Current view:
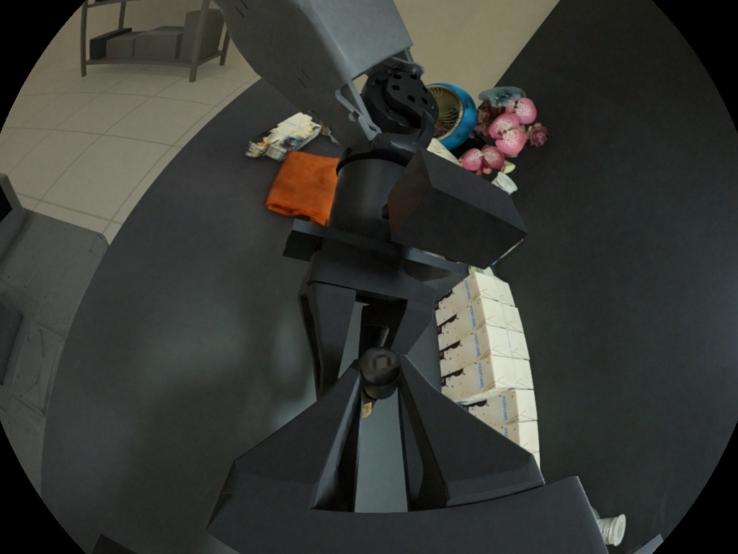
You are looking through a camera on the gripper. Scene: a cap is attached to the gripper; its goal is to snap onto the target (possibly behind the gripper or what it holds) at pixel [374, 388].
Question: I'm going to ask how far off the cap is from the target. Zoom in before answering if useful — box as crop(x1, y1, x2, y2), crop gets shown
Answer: crop(350, 310, 480, 440)
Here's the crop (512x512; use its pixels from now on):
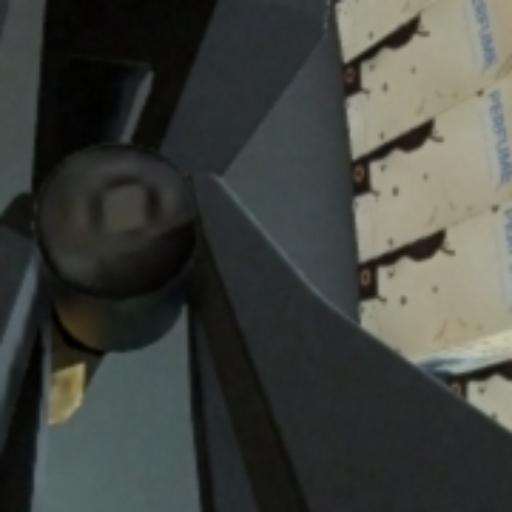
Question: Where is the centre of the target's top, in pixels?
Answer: [94, 309]
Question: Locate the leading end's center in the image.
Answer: [119, 289]
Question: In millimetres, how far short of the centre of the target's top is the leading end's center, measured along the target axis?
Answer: 4.7 mm
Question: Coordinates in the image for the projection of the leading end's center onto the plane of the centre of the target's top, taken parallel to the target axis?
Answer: [102, 297]
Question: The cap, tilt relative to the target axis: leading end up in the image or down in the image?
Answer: Down
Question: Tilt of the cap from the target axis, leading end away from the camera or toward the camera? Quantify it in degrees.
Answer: Away, 24°
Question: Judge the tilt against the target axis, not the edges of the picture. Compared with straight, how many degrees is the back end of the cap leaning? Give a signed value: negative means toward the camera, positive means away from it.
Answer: -24°
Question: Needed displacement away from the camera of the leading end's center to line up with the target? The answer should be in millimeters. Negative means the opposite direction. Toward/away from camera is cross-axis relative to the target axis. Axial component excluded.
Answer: -1.7
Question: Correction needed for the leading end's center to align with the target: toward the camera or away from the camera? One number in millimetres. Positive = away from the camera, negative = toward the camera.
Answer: -1.7
